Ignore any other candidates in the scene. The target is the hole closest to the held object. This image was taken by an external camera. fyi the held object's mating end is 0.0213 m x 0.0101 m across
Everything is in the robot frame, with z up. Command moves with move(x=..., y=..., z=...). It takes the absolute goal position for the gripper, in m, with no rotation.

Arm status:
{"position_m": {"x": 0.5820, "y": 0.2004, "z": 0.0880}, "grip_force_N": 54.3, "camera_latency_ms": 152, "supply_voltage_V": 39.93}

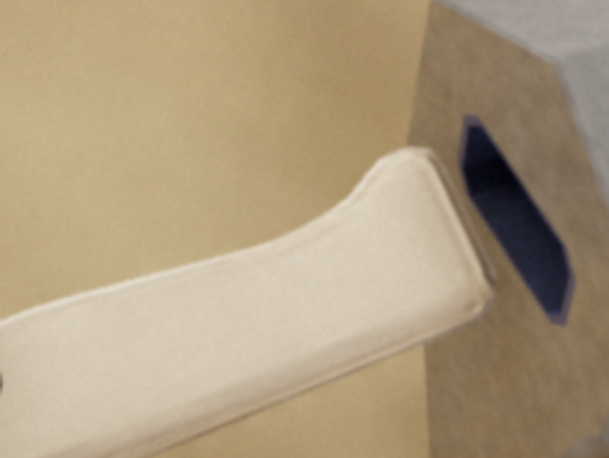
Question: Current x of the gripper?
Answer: 0.5820
